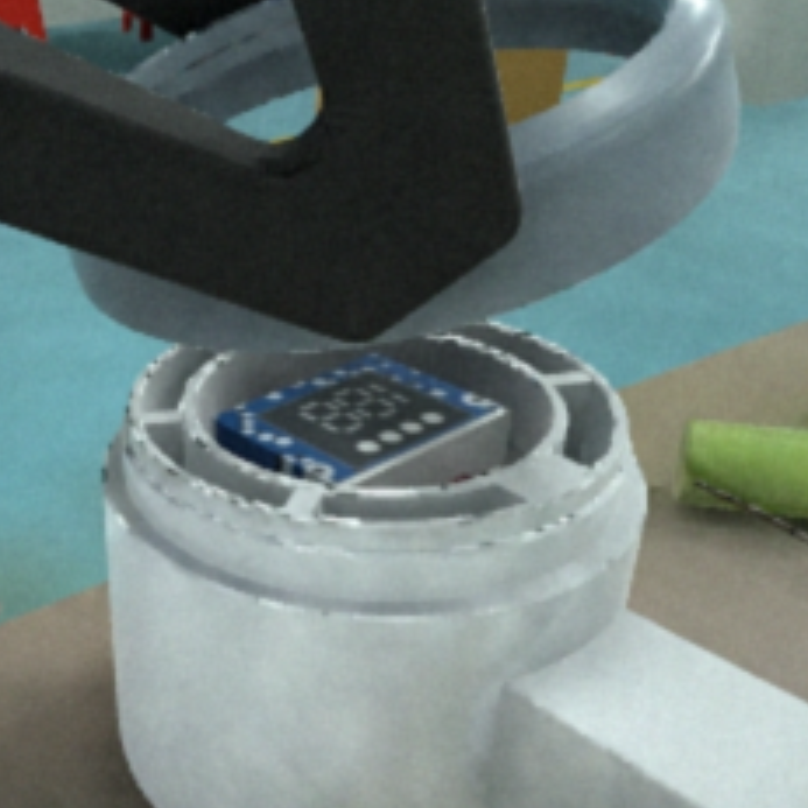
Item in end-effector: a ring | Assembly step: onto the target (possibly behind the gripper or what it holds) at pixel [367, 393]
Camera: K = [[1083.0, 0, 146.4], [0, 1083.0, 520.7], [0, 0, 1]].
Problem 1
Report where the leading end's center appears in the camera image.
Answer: (377, 175)
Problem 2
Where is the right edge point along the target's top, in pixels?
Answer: (627, 405)
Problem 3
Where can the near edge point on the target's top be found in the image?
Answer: (359, 526)
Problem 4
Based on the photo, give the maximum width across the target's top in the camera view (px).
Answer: 500 px
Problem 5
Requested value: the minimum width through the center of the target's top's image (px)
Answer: 223 px
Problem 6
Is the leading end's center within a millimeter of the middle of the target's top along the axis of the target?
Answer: no
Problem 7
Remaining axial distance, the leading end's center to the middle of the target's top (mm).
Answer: 23.1 mm
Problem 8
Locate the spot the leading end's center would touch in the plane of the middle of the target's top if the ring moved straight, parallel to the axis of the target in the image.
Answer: (361, 396)
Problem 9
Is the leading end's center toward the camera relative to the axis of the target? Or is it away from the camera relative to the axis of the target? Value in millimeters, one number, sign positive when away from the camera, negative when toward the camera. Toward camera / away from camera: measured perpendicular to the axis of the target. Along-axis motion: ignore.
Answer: -0.6
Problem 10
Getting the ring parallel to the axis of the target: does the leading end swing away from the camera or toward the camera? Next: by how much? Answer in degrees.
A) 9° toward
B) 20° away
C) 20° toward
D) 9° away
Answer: A
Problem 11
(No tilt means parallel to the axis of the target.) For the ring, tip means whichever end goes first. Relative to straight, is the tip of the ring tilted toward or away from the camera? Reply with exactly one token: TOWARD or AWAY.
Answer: AWAY
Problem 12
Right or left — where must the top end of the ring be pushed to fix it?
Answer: It must be pushed to the right.
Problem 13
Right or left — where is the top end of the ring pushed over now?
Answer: It is pushed over to the left.
